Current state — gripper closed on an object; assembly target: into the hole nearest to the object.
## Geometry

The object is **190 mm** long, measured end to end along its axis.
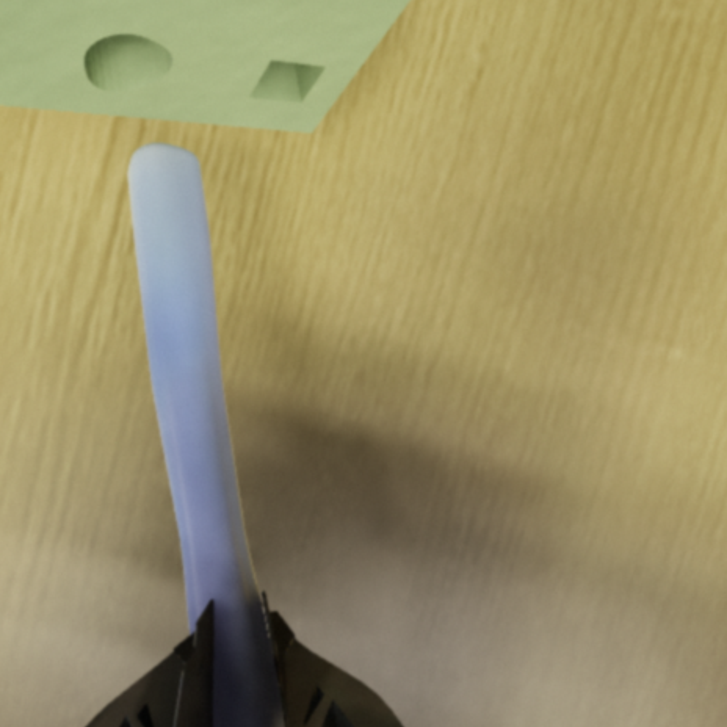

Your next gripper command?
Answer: Move the object 3.9 mm left and 5.7 mm toward the camera. Then push it straight in.

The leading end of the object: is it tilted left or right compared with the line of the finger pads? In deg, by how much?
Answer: Left, 2 degrees
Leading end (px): (159, 155)
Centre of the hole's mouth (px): (126, 64)
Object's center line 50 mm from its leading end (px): (192, 399)
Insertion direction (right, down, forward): [-0.15, -0.97, 0.17]
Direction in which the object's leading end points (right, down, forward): [-0.14, -0.97, 0.18]
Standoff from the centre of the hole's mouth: 16.4 mm
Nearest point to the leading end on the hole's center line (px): (137, 141)
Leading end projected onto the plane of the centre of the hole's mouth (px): (148, 80)
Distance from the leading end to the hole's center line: 6.9 mm
